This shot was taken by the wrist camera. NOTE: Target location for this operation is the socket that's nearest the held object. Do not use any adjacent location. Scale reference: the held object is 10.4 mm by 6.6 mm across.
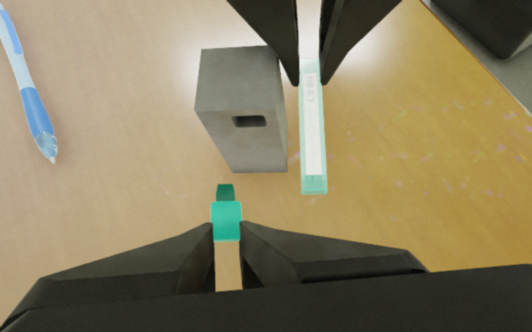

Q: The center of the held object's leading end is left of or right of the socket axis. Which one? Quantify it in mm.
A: 7.3 mm left

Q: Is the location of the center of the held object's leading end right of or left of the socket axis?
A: Left

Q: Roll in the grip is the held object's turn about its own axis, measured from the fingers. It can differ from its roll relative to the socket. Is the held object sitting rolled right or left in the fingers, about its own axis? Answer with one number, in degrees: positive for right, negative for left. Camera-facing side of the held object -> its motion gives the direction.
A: -0.2

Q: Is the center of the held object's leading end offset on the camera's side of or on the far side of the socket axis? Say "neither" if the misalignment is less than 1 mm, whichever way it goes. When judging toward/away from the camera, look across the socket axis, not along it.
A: Camera's side

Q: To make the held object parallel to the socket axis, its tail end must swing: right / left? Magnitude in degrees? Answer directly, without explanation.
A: 5.6° left

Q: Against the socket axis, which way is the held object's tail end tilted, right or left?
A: Right

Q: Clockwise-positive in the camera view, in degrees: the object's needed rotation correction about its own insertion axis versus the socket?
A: -13.3°
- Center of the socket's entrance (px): (249, 121)
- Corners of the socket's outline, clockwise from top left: (230, 116), (264, 115), (267, 126), (235, 127)
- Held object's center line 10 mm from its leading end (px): (225, 212)
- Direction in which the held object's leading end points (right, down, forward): [-0.07, -0.93, 0.37]
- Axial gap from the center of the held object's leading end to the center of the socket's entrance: 27.3 mm
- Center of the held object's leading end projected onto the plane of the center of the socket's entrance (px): (230, 116)
